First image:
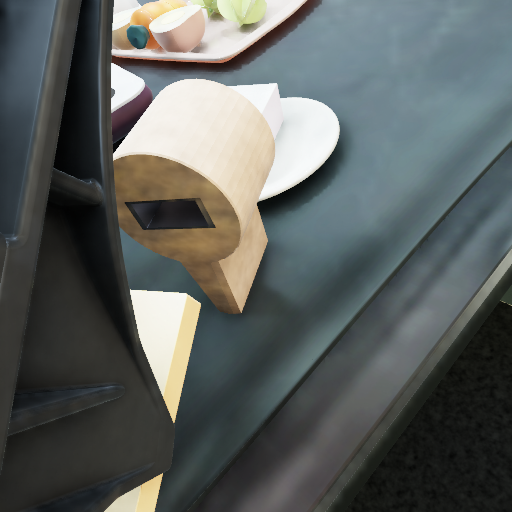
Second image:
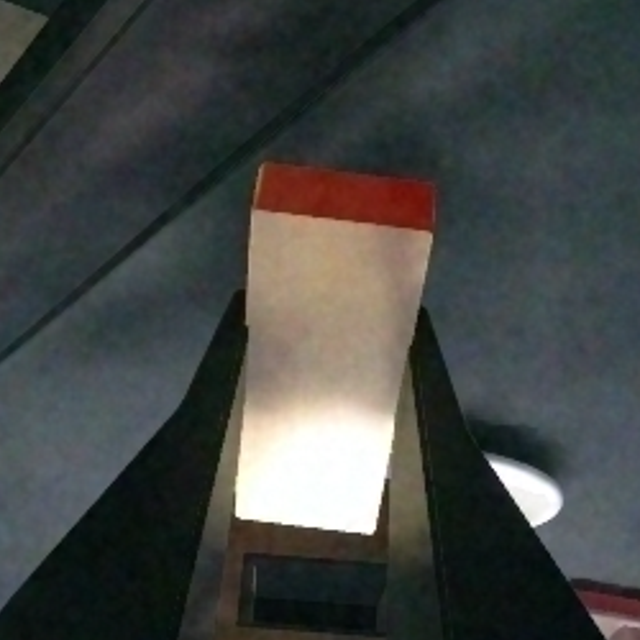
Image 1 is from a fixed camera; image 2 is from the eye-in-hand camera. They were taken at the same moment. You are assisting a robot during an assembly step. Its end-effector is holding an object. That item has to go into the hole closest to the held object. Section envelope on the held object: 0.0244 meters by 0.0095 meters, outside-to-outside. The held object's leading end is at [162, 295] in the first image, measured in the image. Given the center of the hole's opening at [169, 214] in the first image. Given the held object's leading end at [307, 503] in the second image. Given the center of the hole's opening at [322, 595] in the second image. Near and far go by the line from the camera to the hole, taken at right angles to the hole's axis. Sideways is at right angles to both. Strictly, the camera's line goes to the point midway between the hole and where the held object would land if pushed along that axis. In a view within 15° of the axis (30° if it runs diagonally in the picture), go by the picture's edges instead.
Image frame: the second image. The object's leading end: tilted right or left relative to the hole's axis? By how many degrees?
1 degree left
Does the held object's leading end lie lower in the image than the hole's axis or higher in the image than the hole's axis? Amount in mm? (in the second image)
10.5 mm higher
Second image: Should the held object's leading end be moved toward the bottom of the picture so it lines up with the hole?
Yes
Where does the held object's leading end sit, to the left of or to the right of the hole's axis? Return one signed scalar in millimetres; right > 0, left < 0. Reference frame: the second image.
-4.3
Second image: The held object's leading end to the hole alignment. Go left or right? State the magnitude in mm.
4.3 mm right
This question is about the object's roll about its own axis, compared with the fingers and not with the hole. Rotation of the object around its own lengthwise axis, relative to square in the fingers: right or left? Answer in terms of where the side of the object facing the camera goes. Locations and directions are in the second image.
Left
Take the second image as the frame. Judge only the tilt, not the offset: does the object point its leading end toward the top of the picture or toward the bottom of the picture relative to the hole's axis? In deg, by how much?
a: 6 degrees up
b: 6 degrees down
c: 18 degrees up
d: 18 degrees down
d
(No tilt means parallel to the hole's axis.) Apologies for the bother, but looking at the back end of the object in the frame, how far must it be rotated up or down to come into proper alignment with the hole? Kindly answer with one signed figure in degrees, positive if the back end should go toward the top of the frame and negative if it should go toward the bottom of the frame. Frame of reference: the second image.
-18°
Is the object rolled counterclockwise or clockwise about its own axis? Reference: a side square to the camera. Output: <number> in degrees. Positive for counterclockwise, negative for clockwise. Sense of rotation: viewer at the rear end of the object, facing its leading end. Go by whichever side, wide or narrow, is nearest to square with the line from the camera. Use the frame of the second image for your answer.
0
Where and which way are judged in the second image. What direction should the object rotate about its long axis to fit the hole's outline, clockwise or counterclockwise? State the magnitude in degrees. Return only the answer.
2 degrees counterclockwise
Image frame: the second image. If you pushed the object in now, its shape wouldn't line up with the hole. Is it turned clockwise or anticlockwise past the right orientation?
It's turned clockwise past it.
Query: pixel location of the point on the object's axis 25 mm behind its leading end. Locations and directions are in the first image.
[142, 373]
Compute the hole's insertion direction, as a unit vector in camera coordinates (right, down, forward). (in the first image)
[0.28, -0.75, 0.60]
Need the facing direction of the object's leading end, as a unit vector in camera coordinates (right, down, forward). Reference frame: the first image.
[0.17, -0.92, 0.35]
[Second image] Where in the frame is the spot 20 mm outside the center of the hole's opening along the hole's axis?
[328, 573]
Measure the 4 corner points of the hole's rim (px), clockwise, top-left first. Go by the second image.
[255, 558], [394, 569], [390, 632], [249, 621]
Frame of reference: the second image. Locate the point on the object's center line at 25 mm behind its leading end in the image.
[318, 418]
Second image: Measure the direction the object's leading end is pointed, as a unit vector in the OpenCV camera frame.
[-0.10, 0.68, 0.72]
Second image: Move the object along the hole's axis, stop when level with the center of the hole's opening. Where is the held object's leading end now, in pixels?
[301, 540]
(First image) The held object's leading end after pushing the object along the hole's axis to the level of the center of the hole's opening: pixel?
[193, 234]
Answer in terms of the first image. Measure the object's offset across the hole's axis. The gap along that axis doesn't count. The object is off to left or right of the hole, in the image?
Right
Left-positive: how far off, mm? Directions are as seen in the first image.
-10.6 mm
